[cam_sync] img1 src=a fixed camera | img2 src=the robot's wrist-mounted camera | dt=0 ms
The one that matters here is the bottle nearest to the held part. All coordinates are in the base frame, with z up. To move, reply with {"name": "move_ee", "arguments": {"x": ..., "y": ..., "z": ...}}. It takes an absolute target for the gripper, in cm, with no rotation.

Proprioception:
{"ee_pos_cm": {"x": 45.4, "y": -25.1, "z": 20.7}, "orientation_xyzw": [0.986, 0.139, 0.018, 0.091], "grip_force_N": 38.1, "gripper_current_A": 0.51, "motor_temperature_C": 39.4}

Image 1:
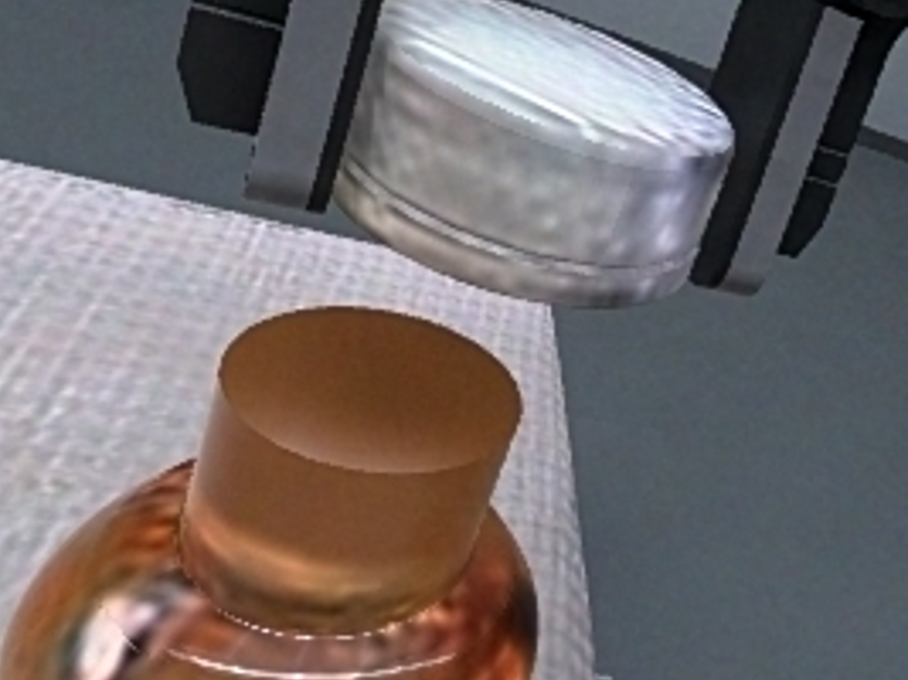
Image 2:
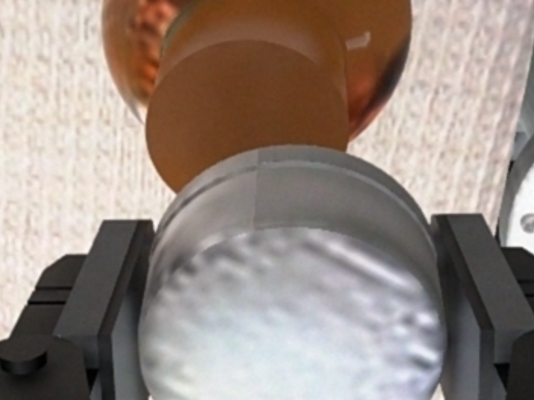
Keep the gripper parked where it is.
{"name": "move_ee", "arguments": {"x": 45.4, "y": -25.1, "z": 20.7}}
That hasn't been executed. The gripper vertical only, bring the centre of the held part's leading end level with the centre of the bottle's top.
{"name": "move_ee", "arguments": {"x": 45.4, "y": -25.1, "z": 17.6}}
